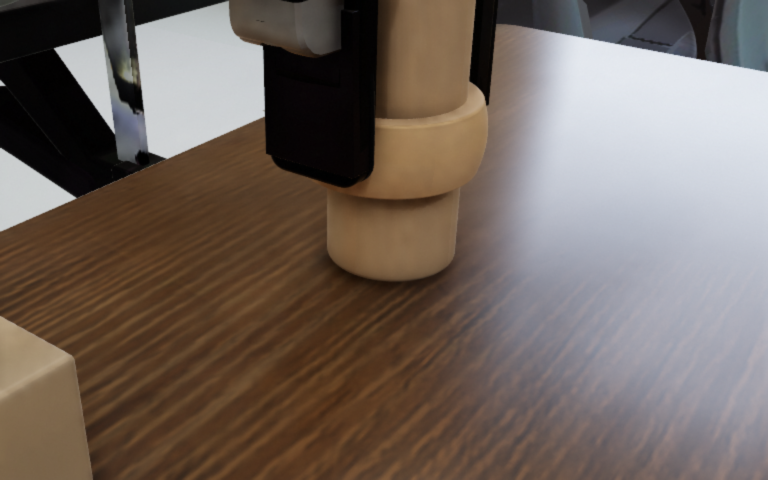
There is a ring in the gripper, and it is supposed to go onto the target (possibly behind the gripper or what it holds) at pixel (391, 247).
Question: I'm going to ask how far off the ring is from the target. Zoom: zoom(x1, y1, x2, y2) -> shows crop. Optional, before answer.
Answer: zoom(210, 40, 520, 350)
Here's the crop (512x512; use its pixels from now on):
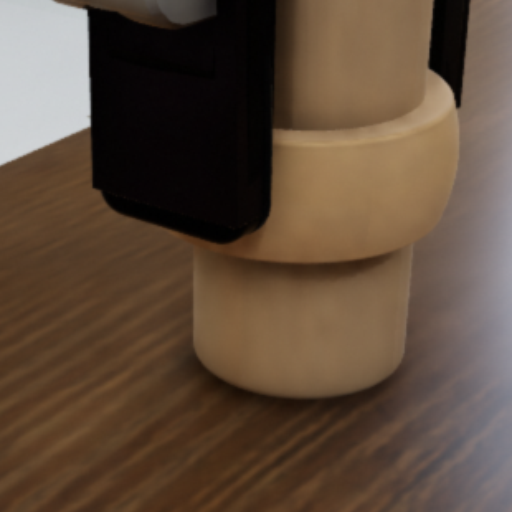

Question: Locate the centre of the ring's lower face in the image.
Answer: (291,198)

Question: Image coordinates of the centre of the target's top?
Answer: (299,342)

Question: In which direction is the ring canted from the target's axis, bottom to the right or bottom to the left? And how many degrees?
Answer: Left, 0.5 degrees

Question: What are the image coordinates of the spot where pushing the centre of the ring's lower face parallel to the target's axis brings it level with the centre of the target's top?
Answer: (285,341)

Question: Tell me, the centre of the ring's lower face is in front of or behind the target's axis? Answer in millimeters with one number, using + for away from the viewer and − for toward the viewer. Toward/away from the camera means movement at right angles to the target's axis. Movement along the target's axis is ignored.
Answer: 0.0

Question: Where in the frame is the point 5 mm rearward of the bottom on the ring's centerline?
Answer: (293,163)

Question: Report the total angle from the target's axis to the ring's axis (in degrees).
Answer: 0.7 degrees
